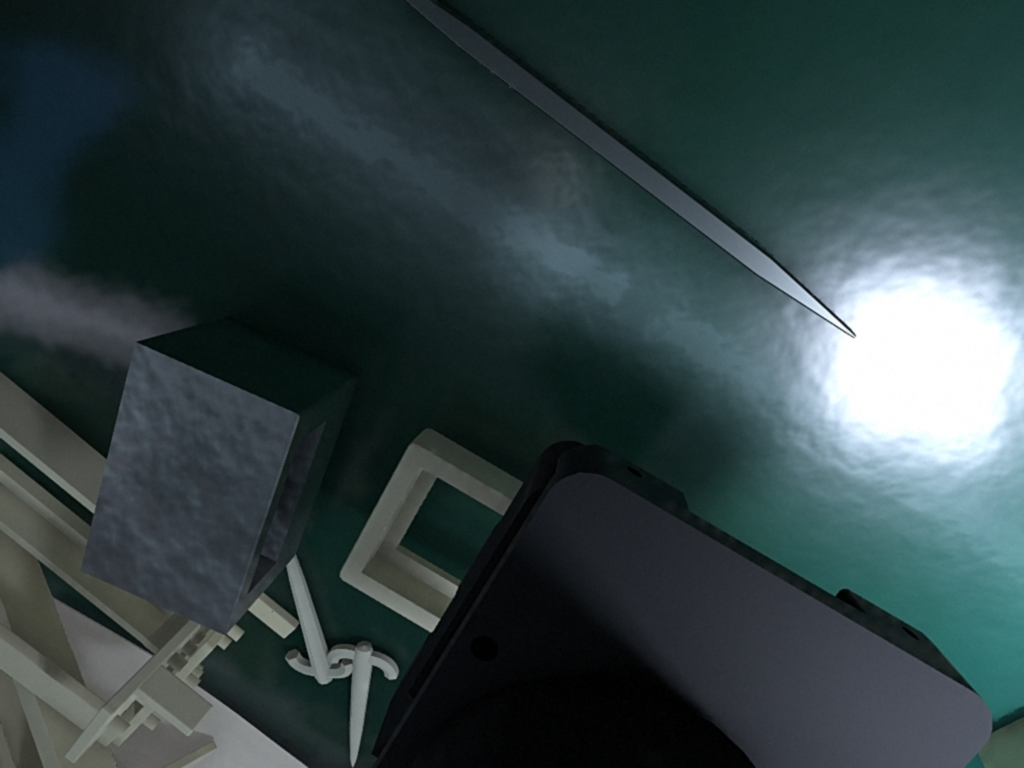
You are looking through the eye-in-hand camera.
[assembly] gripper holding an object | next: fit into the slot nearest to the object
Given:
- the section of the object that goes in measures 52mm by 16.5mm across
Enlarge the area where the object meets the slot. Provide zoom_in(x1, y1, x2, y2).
zoom_in(130, 250, 590, 710)
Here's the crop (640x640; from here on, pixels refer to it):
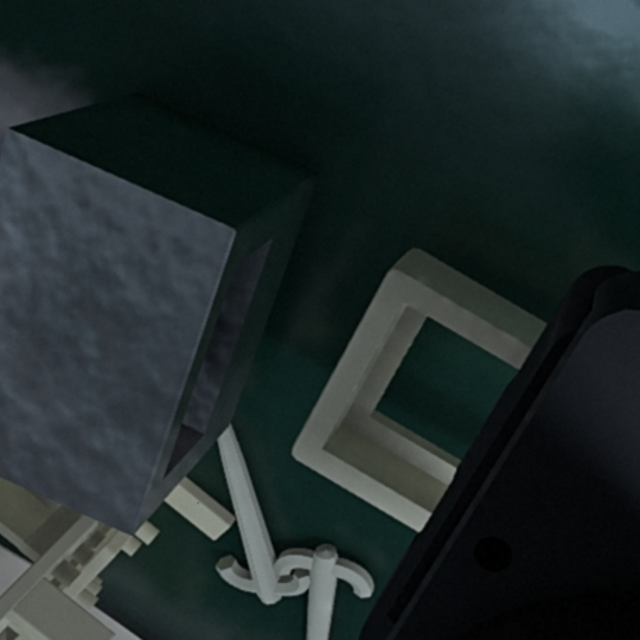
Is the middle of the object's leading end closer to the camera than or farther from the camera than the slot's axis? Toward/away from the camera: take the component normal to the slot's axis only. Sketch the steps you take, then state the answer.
Leading end at x=350, y=348, slot at x=218, y=358
Gap along the axis ≈ 24.5 mm
Pushed straight in, it lands at x=251, y=304
Its miss has a component of 4.6 px farther from the camera
Scale that way ≈ 1.09 px/mm
Offset = 4.6 / 1.09 = 4.2 mm
Answer: Farther
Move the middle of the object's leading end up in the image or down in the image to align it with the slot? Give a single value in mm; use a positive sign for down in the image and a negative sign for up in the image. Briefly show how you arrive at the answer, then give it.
Leading end at x=350, y=348, slot at x=218, y=358
Gap along the axis ≈ 24.5 mm
Pushed straight in, it lands at x=251, y=304
Its miss has a component of 62.4 px up in the image
Scale that way ≈ 4.72 px/mm
Offset = 62.4 / 4.72 = 13.2 mm
Answer: 13.2
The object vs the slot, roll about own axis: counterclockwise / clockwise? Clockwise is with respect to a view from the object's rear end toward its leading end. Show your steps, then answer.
Across its leading end, its midline runs from x=302, y=437 to x=401, y=254
Matched to the slot, that would run from x=304, y=434 to x=400, y=256
So it's rolled about 3° clockwise
Answer: Clockwise
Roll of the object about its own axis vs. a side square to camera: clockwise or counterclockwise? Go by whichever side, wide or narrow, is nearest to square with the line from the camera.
Counterclockwise
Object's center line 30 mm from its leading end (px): x=465, y=416
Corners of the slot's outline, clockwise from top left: x=235, y=266, x=273, y=237, x=204, y=434, x=162, y=480
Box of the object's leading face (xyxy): [287, 244, 412, 454]
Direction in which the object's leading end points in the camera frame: [-0.86, -0.50, 0.02]
